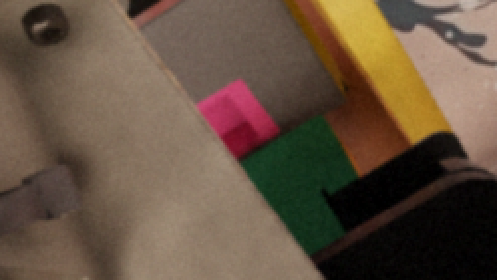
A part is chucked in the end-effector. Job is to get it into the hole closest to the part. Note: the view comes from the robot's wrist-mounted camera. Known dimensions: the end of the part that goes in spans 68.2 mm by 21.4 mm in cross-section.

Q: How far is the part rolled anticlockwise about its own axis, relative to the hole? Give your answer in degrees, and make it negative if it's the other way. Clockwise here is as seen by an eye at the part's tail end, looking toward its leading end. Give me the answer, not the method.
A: -1
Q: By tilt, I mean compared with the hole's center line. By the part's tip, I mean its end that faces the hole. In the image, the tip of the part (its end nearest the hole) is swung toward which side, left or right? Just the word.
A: left
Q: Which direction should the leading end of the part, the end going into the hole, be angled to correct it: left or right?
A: right
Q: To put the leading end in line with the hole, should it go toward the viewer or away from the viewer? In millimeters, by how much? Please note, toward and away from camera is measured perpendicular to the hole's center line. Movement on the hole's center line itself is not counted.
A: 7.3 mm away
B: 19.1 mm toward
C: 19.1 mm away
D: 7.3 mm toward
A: A
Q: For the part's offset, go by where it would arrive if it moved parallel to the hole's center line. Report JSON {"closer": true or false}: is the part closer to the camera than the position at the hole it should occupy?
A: {"closer": true}
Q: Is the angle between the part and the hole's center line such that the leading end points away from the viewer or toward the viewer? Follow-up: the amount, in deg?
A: away, 5 degrees
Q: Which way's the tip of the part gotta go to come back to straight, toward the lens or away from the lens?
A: Toward
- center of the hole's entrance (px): (171, 158)
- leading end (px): (257, 181)
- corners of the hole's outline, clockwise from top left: (82, 180), (228, 91), (260, 137), (118, 220)
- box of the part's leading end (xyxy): [162, 109, 351, 250]
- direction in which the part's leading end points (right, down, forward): [-0.14, -0.35, 0.92]
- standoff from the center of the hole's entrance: 24.0 mm
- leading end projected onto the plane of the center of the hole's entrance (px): (257, 153)
